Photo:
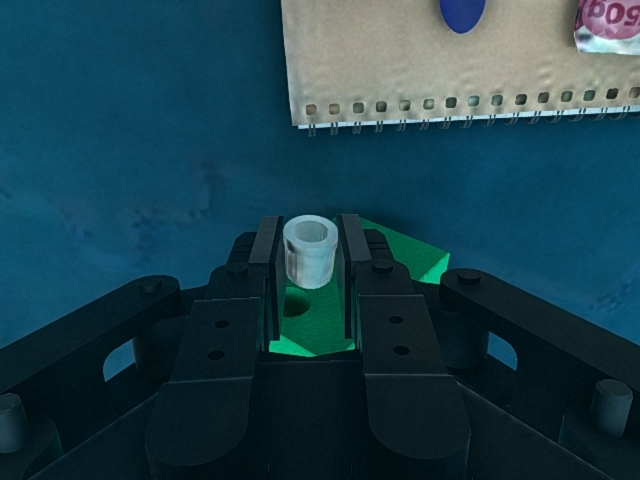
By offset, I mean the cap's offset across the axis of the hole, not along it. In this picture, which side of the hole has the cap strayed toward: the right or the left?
It has strayed toward the right.
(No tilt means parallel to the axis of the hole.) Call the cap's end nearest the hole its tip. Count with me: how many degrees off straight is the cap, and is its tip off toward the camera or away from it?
6 degrees, away from the camera.
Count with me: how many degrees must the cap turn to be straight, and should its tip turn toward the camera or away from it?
6 degrees, toward the camera.
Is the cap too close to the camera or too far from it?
Too close
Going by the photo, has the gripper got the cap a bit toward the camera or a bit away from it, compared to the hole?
A bit toward the camera, 8.8 mm.
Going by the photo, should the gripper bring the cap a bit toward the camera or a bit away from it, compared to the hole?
A bit away from the camera, 8.8 mm.
